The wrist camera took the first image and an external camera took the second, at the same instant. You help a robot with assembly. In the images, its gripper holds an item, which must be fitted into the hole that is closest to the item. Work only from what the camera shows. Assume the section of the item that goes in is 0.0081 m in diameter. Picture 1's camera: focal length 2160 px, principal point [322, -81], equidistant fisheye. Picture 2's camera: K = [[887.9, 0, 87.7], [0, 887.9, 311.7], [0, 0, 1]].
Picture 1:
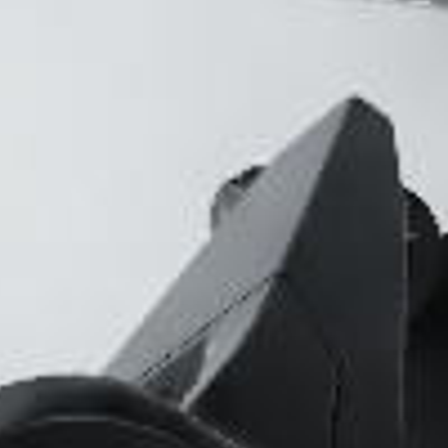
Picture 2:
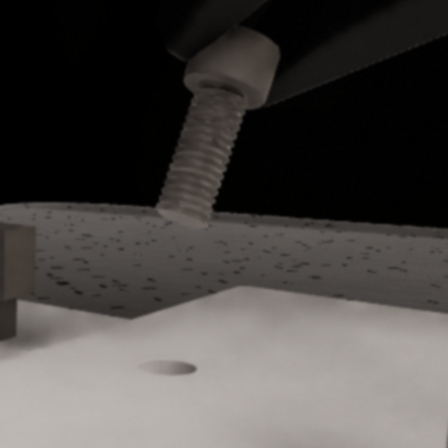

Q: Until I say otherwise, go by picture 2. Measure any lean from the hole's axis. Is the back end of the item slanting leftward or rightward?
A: It slants rightward.

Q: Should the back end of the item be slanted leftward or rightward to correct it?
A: It should be slanted leftward.

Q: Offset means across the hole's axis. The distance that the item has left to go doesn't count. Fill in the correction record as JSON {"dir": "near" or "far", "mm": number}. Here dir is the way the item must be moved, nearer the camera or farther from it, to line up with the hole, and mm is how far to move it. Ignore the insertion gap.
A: {"dir": "far", "mm": 1.3}

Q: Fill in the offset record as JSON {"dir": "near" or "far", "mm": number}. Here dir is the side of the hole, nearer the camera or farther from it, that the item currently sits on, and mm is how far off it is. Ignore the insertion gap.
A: {"dir": "near", "mm": 1.3}

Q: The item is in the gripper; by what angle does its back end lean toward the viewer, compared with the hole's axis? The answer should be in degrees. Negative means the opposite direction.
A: -18

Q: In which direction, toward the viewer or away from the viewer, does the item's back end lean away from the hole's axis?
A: Away
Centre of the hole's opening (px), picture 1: [262, 203]
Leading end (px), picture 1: [248, 214]
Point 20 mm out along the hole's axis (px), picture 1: [258, 200]
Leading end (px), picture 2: [180, 218]
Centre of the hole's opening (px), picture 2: [167, 366]
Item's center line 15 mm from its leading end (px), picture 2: [212, 124]
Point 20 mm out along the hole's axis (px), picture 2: [173, 238]
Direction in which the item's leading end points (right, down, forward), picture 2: [-0.32, 0.94, -0.07]
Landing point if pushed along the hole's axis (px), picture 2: [172, 368]
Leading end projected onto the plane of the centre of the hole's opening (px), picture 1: [253, 216]
